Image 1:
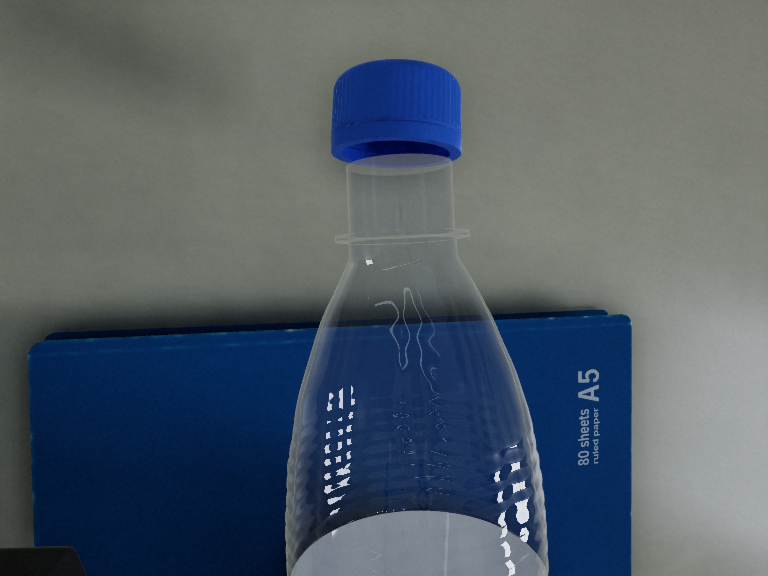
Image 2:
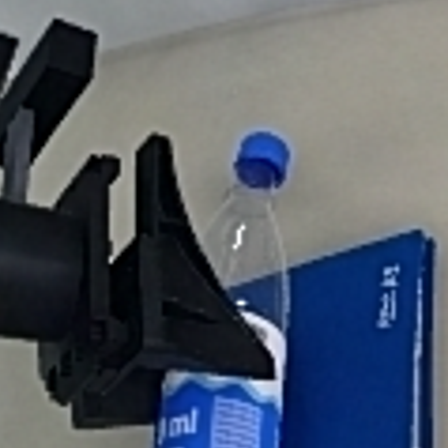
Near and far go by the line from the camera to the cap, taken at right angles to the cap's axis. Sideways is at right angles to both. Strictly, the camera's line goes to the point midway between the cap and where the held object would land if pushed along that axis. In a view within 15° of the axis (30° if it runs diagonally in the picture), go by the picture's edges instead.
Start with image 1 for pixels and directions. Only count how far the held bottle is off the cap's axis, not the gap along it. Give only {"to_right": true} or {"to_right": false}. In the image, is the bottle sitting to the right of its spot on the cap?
{"to_right": true}
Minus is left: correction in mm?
-1 mm
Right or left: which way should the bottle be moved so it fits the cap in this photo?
left
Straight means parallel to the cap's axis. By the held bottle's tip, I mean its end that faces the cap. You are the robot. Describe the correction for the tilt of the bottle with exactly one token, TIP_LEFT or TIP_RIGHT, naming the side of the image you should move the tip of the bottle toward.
TIP_RIGHT
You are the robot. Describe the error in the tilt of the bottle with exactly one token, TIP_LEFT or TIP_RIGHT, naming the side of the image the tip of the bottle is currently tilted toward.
TIP_LEFT
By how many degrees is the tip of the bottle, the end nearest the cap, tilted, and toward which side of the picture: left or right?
4° to the left
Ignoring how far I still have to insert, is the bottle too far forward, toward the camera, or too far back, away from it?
It's too far forward.
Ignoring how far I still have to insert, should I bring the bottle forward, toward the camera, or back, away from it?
I should bring it back.
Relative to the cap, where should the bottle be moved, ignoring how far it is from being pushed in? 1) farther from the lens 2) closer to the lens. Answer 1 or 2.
1
